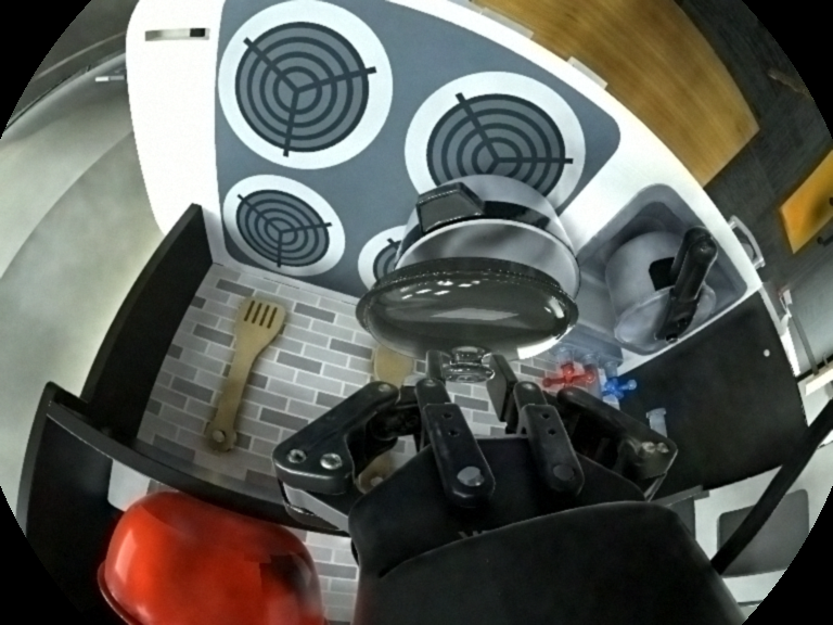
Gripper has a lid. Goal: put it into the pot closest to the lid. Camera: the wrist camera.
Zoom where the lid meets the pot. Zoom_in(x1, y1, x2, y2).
zoom_in(240, 30, 720, 510)
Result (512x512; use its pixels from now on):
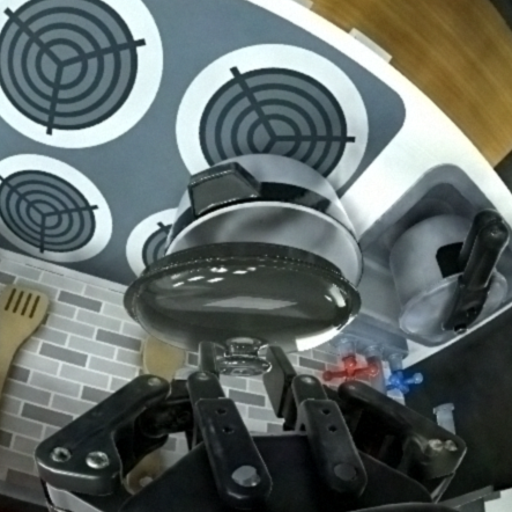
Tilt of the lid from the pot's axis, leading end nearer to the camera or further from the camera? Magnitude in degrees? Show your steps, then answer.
If it were straight, the lid would be seen about 55° from end-on
It's seen about 67° from end-on
Its tail end leans 67 - 55 = 12° further from the camera, so its leading end points nearer to the camera
Final answer: 12° nearer
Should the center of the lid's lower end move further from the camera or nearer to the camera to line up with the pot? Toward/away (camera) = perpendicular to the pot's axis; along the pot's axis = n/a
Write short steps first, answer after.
Leading end at (242, 298), pot at (263, 282)
Gap along the axis ≈ 23.4 mm
Pushed straight in, it lands at (242, 265)
Its miss has a component of 17.8 px nearer to the camera
Scale that way ≈ 1.07 px/mm
Offset = 17.8 / 1.07 = 16.6 mm
Final answer: further
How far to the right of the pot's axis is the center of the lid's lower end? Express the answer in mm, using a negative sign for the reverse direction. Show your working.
Leading end at (242, 298), pot at (263, 282)
Gap along the axis ≈ 23.4 mm
Pushed straight in, it lands at (242, 265)
Its miss has a component of 20.7 px to the left
Scale that way ≈ 1.68 px/mm
Offset = 20.7 / 1.68 = 12.3 mm
Final answer: -12.3
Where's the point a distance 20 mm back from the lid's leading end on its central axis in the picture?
(241, 334)
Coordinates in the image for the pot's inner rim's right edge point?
(356, 281)
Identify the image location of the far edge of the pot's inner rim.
(262, 330)
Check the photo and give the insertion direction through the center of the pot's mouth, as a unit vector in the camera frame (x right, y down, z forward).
[0.10, -0.82, 0.56]
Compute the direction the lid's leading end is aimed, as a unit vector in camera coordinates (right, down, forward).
[0.06, -0.92, 0.38]
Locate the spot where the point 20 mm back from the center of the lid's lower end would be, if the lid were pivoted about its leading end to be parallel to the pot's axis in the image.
(241, 331)
